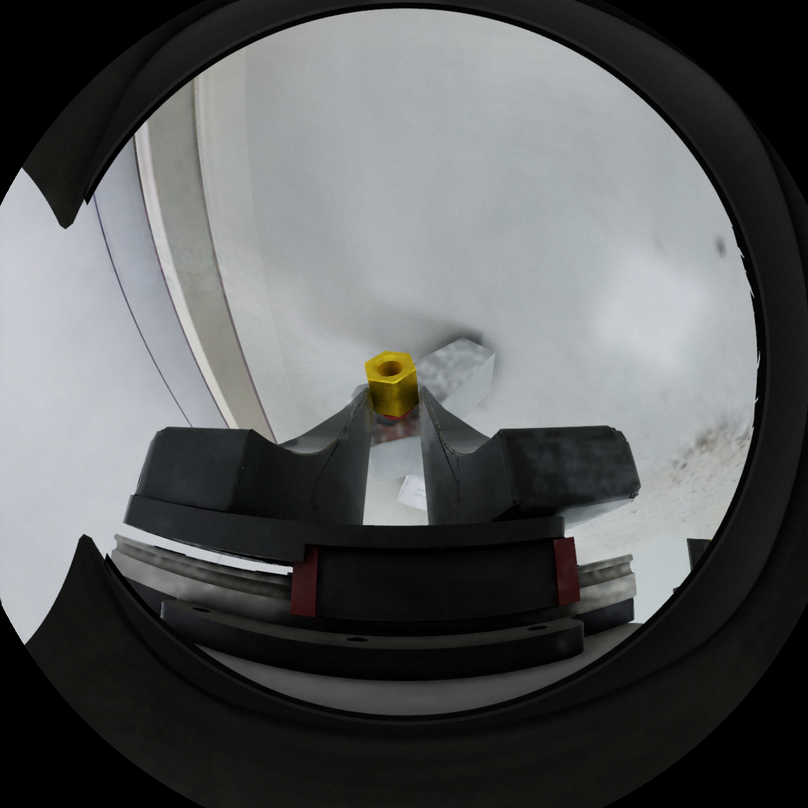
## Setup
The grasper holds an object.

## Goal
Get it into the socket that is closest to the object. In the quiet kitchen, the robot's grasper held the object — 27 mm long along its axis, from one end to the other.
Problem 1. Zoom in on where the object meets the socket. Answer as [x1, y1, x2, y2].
[350, 340, 470, 460]
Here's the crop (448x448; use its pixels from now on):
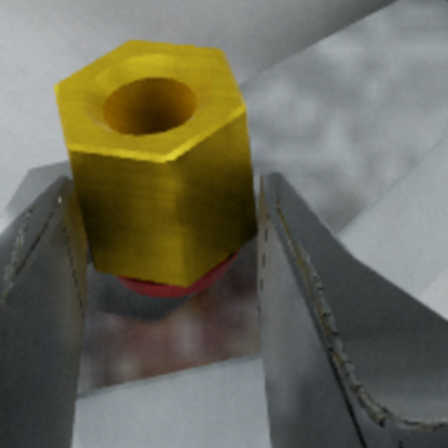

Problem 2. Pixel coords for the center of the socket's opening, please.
(137, 251)

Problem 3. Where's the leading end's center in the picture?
(172, 249)

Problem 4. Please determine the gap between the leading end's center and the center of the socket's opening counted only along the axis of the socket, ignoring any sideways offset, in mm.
2.8 mm

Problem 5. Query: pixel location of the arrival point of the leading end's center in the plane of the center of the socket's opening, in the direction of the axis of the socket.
(174, 263)

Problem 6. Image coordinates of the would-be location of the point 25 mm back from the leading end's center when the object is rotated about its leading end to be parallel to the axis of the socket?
(151, 105)

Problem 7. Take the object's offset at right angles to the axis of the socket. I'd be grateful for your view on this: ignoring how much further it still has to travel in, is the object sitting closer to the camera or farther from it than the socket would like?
closer

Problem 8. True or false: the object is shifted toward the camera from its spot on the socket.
True
